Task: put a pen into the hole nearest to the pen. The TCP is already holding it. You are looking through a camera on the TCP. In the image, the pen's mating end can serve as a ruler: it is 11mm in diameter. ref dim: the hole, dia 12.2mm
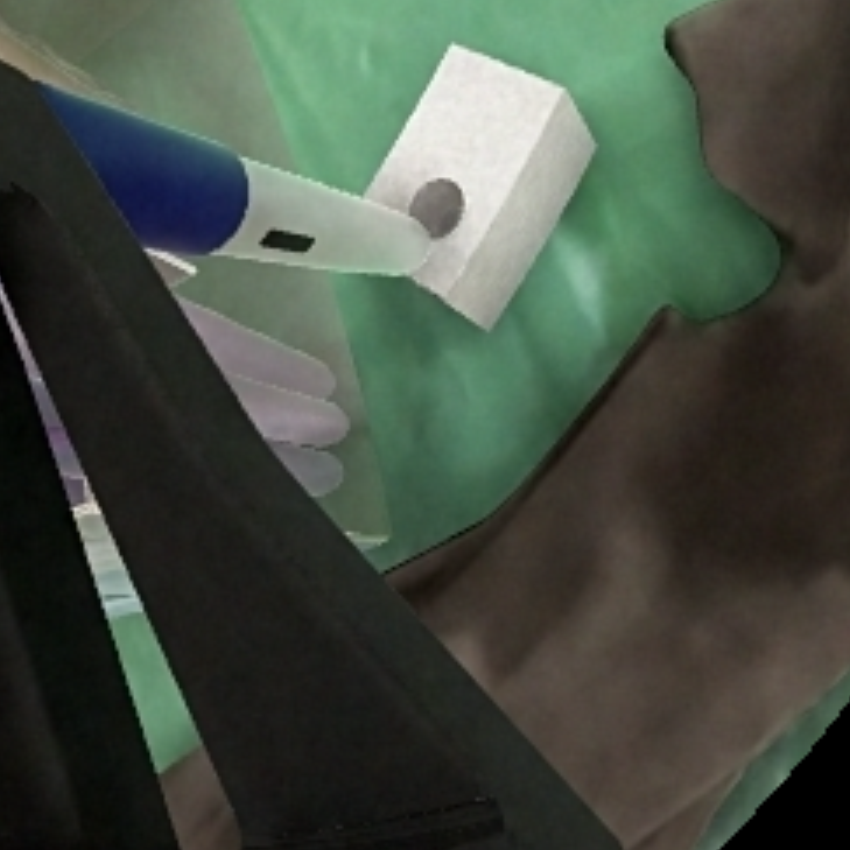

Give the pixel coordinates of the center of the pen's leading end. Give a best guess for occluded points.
[410, 247]
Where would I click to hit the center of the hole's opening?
[436, 209]
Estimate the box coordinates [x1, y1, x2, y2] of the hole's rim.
[408, 178, 464, 240]
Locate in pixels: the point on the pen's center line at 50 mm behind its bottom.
[306, 224]
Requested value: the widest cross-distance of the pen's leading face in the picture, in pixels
50 px
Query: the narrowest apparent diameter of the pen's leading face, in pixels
43 px
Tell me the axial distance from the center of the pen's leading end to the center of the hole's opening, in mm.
2.9 mm
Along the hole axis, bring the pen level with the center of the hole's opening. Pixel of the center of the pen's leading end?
[415, 251]
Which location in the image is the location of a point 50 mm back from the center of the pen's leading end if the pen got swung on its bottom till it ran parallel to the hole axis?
[282, 151]
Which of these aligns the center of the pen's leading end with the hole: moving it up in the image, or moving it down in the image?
up
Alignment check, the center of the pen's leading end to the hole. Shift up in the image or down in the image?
up
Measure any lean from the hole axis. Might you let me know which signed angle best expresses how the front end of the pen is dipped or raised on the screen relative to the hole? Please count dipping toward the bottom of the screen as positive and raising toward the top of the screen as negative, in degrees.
-14°
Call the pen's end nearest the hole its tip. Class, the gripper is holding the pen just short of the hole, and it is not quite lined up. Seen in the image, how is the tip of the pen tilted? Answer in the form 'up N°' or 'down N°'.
up 14°
